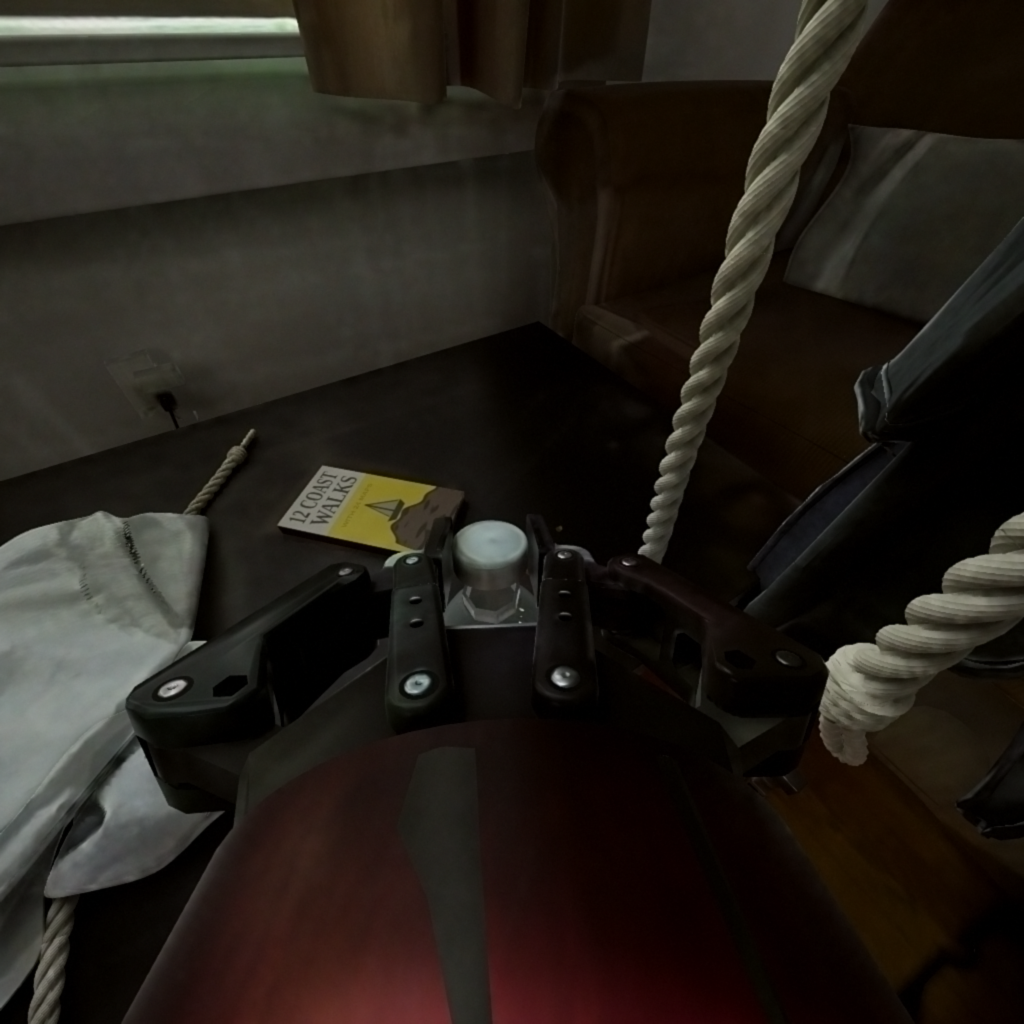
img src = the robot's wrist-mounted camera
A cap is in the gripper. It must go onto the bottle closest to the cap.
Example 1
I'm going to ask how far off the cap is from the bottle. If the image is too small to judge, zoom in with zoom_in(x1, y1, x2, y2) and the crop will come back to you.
zoom_in(430, 500, 590, 660)
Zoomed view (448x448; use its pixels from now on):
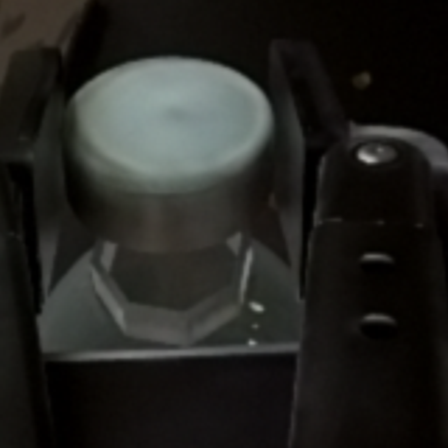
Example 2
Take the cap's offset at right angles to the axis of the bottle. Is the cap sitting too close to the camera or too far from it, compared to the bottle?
Too far
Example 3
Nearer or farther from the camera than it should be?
farther
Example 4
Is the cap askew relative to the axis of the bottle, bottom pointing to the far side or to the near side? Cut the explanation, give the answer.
Near side
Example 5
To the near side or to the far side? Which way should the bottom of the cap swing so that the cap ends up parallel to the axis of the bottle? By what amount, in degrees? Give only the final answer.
Far side, 15.6 degrees
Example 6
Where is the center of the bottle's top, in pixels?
[171, 247]
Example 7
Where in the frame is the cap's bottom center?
[169, 180]
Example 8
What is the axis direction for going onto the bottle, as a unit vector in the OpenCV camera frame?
[-0.01, 0.65, 0.76]
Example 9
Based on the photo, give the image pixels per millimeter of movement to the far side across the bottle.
5.9
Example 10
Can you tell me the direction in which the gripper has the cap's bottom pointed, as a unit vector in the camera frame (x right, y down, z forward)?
[0.01, 0.83, 0.56]
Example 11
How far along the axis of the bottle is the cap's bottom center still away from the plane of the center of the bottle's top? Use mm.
13.1 mm
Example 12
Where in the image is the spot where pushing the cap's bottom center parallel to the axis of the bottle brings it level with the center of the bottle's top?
[172, 228]
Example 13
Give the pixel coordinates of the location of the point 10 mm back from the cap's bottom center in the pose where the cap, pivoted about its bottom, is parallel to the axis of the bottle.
[167, 139]
